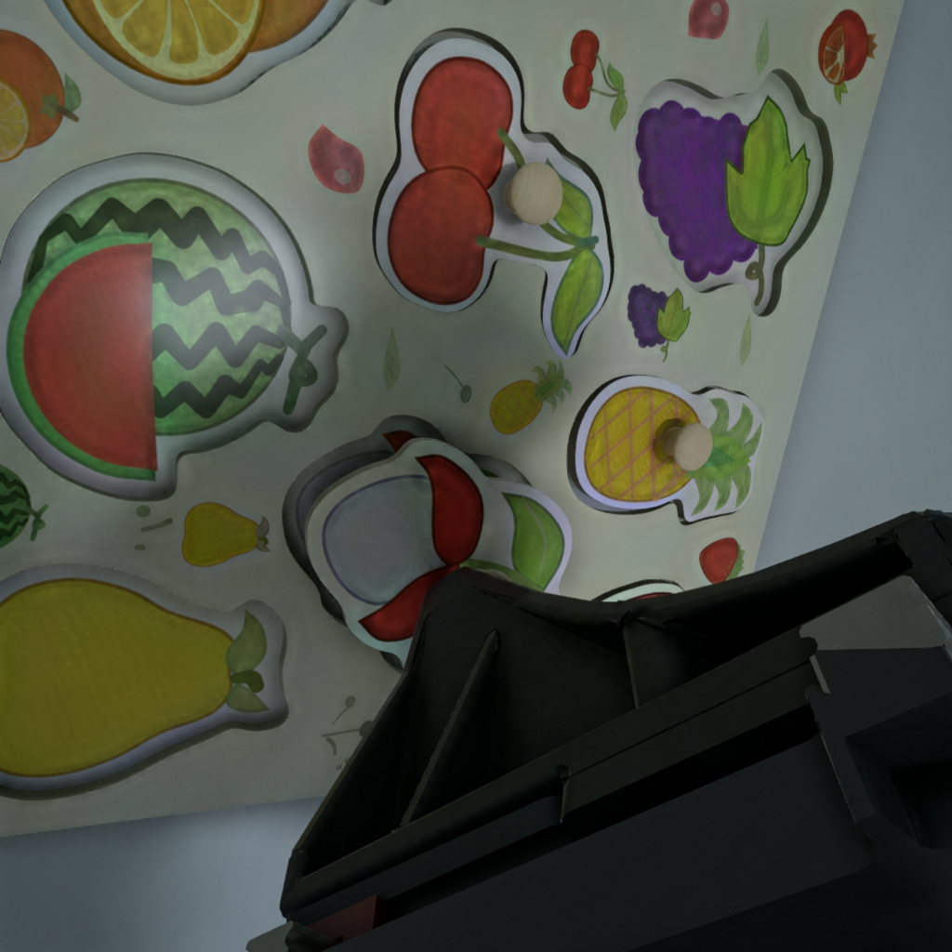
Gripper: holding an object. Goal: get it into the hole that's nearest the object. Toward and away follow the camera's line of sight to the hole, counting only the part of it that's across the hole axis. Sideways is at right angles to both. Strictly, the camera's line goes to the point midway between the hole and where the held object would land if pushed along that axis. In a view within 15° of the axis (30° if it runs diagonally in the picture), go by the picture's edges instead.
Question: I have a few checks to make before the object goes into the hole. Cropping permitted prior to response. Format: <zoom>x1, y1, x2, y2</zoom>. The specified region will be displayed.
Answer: <zoom>180, 320, 720, 860</zoom>
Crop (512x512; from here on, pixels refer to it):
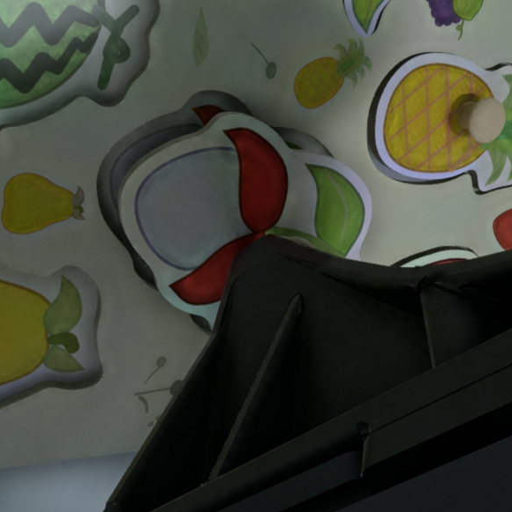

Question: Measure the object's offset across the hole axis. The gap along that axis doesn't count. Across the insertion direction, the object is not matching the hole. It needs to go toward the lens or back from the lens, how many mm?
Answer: Toward the lens, 5.5 mm.

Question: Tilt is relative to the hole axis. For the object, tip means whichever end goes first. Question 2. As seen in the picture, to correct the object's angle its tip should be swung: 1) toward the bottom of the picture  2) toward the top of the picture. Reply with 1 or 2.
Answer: 1

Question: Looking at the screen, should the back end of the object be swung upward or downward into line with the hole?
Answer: upward

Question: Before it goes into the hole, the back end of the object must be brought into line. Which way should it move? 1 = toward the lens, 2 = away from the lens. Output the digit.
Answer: 2

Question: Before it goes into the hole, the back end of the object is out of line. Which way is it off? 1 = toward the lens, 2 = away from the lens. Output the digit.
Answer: 1

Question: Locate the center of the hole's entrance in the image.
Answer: (239, 214)

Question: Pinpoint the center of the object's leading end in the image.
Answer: (263, 235)

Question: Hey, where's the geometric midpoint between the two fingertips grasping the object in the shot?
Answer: (299, 247)

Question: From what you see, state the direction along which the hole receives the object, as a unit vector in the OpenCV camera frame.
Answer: [-0.47, -0.24, 0.85]

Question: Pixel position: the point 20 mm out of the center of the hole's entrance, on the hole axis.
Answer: (276, 241)

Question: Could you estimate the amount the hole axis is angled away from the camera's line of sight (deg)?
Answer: 32

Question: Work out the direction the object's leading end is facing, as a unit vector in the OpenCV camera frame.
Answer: [-0.35, -0.23, 0.91]

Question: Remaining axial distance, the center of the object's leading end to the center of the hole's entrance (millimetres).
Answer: 6.4 mm

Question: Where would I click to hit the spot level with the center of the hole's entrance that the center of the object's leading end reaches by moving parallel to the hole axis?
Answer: (252, 226)

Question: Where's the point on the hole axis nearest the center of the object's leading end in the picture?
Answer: (250, 222)
